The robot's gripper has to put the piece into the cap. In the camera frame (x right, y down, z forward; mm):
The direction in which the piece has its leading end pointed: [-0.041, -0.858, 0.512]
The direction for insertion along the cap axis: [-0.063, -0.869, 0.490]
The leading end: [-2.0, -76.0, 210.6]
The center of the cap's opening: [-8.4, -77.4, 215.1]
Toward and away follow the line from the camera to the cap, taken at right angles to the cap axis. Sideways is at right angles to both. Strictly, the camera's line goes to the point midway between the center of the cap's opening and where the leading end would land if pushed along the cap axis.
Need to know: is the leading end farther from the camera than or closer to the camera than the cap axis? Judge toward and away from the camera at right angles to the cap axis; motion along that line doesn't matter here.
Closer

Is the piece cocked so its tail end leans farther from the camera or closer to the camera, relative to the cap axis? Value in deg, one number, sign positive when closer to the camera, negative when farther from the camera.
1.4

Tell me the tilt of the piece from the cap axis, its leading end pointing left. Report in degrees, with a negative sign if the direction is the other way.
-1.2

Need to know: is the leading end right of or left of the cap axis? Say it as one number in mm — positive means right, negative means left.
6.4
